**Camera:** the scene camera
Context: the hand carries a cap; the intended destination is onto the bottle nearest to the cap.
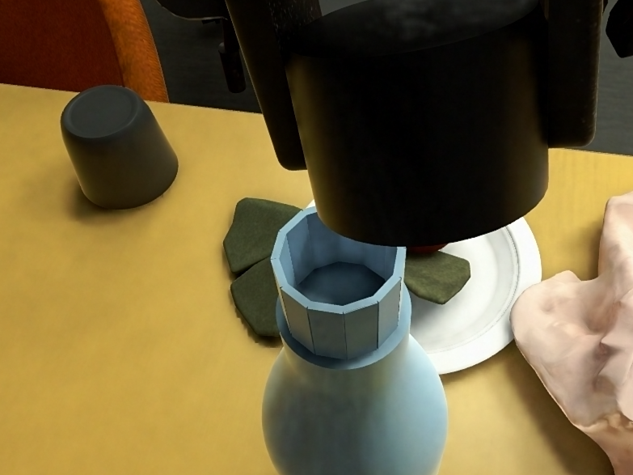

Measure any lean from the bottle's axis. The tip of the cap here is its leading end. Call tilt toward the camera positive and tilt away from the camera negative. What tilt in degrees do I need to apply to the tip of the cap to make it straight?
-24°
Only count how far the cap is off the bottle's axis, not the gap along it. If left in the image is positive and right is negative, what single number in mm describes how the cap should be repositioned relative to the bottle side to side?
+17.3 mm
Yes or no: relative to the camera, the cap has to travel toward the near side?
No
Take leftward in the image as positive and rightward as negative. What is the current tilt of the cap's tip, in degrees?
-8°
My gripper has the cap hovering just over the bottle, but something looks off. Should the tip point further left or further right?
Further left.
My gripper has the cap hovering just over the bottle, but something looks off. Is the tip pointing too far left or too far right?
Too far right.
